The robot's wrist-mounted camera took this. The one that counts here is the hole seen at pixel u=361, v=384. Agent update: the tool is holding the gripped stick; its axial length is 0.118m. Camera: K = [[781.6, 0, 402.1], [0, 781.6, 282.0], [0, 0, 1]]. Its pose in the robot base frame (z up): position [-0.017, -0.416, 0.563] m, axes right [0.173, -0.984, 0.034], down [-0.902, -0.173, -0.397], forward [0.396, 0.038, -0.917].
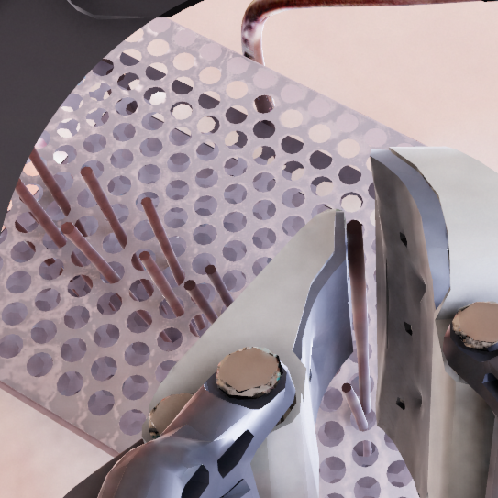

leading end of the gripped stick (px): (365, 409)
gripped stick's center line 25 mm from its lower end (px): (364, 385)
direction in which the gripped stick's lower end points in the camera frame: [-0.03, 0.40, 0.91]
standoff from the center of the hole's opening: 4.1 mm
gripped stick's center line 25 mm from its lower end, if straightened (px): (364, 386)
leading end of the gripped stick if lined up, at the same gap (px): (361, 380)
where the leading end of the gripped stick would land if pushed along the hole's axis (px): (365, 412)

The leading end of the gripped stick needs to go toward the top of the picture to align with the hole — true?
yes

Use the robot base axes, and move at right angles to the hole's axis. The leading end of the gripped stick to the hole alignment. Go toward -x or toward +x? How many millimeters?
8.5 mm +x

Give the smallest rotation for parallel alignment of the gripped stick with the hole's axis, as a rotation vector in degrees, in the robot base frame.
[0, 0, 0]

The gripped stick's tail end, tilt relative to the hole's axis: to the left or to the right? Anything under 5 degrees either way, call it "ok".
ok

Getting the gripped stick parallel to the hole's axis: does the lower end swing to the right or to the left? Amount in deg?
0 degrees

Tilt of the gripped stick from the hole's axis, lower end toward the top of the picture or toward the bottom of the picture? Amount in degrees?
0 degrees

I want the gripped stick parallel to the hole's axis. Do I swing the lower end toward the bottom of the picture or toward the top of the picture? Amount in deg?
0 degrees

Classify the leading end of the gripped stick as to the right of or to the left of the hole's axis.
right

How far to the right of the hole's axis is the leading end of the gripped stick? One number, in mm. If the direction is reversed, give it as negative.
1.5
